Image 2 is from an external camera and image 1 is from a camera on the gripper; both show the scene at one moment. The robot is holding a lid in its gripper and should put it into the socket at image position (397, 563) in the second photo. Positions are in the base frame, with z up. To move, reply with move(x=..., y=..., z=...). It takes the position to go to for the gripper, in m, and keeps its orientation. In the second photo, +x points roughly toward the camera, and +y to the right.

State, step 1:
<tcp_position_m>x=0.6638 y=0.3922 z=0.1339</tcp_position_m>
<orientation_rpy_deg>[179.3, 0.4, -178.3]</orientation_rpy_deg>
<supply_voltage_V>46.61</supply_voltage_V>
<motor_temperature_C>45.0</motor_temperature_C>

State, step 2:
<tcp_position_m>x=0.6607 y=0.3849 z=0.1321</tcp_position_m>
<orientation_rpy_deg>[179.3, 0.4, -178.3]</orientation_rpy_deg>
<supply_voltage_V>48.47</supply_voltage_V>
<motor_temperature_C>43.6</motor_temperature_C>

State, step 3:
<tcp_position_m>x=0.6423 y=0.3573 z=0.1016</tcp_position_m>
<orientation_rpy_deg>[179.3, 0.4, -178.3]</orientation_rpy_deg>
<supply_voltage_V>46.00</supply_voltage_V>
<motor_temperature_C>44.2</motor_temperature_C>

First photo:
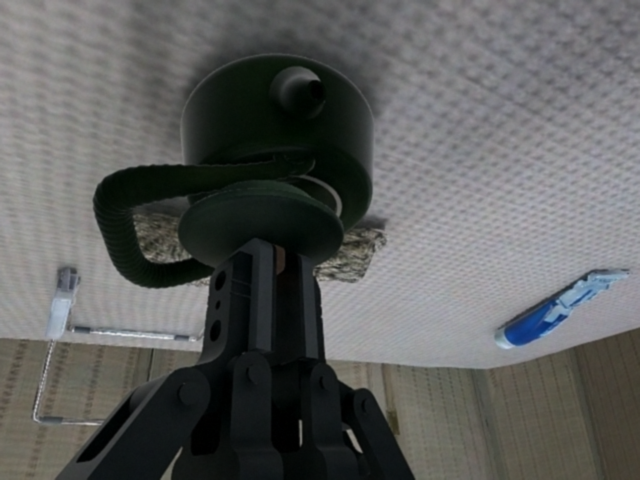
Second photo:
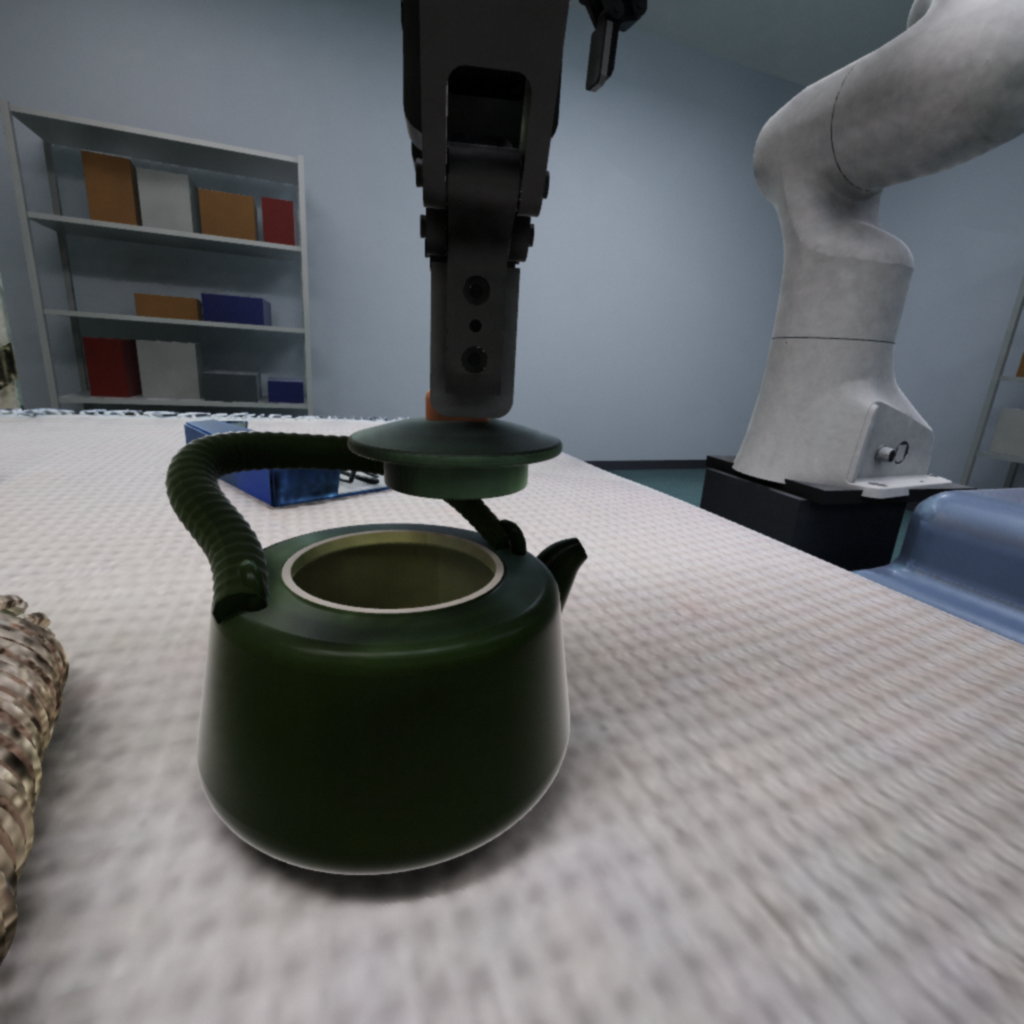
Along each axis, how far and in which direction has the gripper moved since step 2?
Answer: x=-0.0184 y=-0.0276 z=-0.0305

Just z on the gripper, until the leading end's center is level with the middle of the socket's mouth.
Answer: move(x=0.6423, y=0.3573, z=0.0839)

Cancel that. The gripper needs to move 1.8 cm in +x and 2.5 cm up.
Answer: move(x=0.6603, y=0.3573, z=0.1266)
